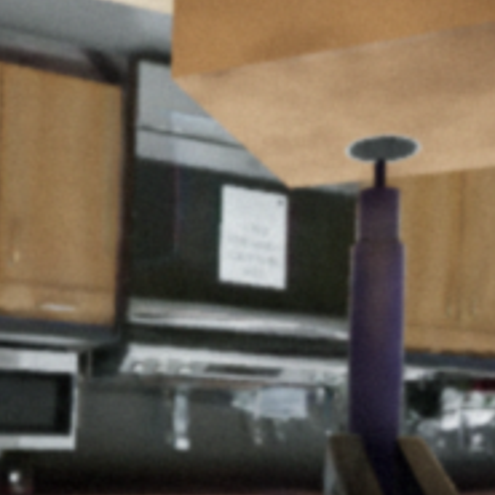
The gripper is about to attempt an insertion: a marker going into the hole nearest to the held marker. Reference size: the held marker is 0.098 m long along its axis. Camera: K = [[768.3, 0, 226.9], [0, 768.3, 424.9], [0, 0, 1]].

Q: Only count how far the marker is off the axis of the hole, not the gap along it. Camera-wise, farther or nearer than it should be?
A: Farther
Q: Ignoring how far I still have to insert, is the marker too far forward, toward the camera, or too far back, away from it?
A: It's too far back.
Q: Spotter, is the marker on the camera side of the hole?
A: No
